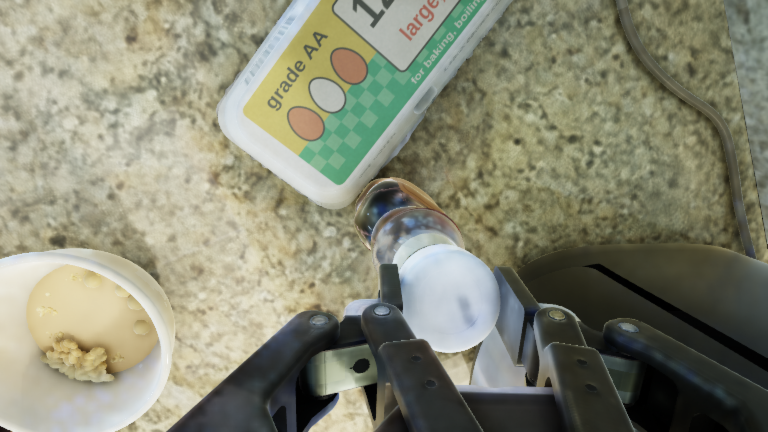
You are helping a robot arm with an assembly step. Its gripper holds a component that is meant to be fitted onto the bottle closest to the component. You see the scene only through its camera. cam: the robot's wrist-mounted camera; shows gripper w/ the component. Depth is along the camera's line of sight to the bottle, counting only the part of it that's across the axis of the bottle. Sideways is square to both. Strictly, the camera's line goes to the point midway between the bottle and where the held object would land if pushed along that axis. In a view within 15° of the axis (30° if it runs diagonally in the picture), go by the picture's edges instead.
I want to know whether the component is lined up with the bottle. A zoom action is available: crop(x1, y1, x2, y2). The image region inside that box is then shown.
crop(330, 190, 510, 370)
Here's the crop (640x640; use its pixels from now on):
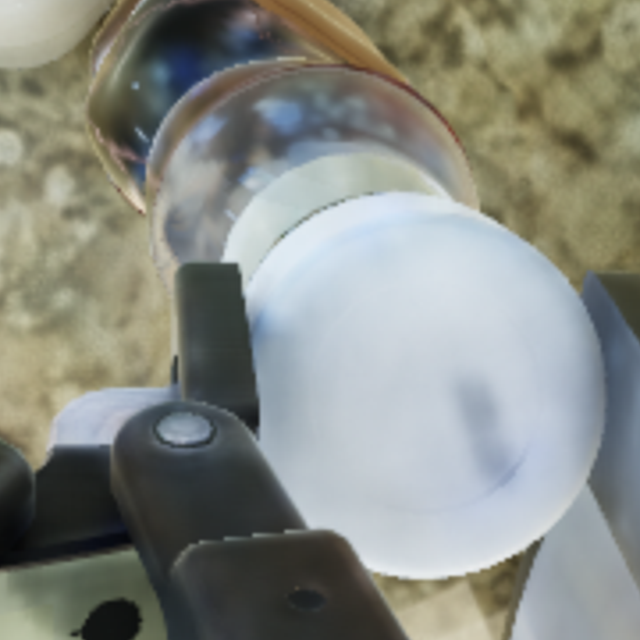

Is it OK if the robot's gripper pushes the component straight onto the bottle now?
Not yet. Swing the component's tail end 16 degrees to the far side, pivoting on its leading end. Then guide it straight on.

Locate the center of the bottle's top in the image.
(375, 325)

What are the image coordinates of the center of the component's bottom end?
(399, 365)

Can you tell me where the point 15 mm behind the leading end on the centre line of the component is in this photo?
(419, 389)

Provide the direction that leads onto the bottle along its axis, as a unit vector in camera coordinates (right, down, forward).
[-0.12, -0.25, 0.96]

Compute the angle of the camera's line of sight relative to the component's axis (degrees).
13 degrees

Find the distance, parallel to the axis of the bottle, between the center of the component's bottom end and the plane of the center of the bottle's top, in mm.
10.7 mm

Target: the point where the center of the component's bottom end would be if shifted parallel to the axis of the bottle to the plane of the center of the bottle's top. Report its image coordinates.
(377, 328)

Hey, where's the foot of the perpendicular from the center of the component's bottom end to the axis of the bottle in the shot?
(397, 361)
